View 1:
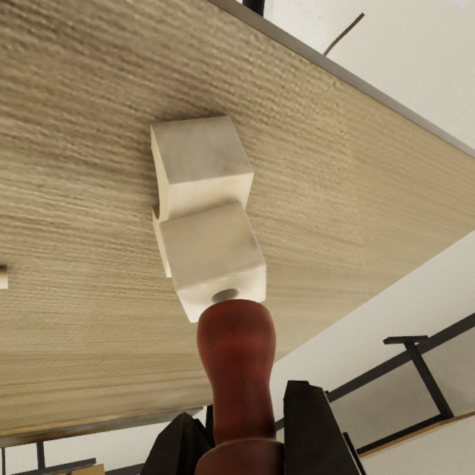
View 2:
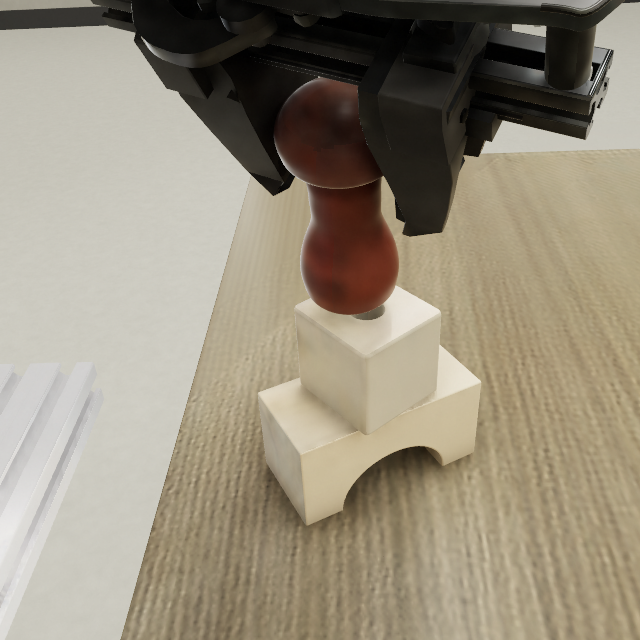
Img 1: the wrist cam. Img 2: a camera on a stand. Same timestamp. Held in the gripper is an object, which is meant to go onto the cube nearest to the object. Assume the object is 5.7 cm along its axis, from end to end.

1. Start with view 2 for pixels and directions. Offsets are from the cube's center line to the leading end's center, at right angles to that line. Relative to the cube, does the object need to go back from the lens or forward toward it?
Back from the lens, 3.5 mm.
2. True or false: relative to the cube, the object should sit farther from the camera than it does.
True
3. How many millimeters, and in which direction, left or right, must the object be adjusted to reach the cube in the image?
4.3 mm, right
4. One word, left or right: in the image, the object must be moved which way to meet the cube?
right
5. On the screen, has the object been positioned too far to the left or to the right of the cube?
It has been positioned too far to the left.
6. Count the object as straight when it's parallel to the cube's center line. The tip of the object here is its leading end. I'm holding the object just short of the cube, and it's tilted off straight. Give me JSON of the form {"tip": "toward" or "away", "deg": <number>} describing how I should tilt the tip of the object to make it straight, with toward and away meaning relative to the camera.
{"tip": "toward", "deg": 17}
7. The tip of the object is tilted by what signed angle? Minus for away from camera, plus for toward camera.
-17°
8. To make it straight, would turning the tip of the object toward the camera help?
Yes
